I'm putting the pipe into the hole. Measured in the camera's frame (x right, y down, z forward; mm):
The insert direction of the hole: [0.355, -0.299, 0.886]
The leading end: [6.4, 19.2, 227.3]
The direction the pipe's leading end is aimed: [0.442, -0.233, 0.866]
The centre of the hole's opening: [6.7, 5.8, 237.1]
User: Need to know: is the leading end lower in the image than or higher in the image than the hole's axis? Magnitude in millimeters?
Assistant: 10 mm lower
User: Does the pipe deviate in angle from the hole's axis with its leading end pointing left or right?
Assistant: right
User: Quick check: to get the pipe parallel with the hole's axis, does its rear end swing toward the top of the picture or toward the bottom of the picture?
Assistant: down
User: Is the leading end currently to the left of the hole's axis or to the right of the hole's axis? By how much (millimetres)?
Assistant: 5 mm right
